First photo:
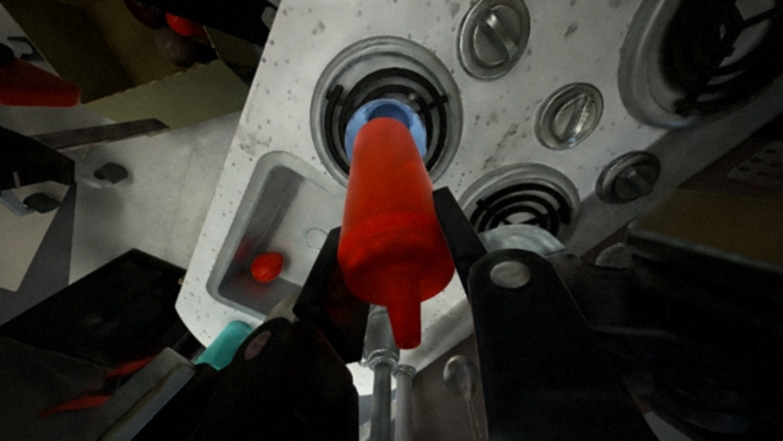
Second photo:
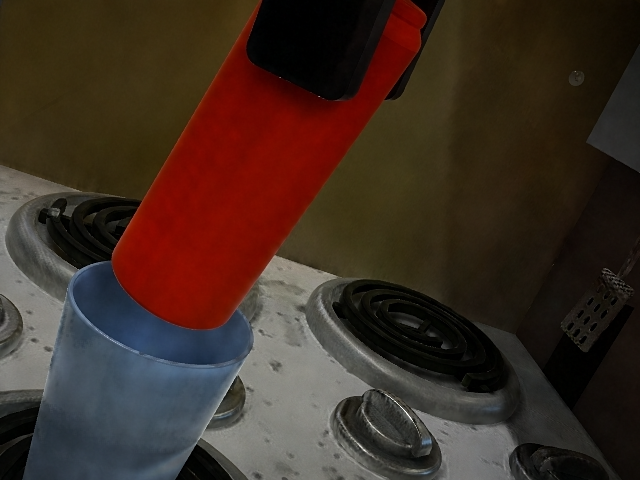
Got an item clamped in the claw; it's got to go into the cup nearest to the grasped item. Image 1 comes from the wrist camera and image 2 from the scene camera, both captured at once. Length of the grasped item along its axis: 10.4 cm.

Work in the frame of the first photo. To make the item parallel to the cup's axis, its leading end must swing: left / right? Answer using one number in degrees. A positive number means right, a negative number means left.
5
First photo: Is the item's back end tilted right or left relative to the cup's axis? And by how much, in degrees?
5° right
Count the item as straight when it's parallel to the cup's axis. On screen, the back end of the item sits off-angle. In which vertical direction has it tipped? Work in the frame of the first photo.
Down
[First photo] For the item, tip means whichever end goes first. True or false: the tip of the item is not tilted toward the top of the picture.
False
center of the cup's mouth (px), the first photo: (385, 145)
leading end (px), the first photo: (384, 147)
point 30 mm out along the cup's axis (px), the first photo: (383, 158)
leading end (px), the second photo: (171, 286)
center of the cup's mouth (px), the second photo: (164, 310)
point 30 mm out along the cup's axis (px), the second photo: (204, 206)
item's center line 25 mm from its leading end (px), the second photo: (221, 209)
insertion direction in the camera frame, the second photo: [-0.38, 0.87, 0.31]
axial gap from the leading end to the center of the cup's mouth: 7.1 mm
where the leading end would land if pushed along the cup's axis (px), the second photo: (162, 310)
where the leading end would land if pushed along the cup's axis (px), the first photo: (384, 145)
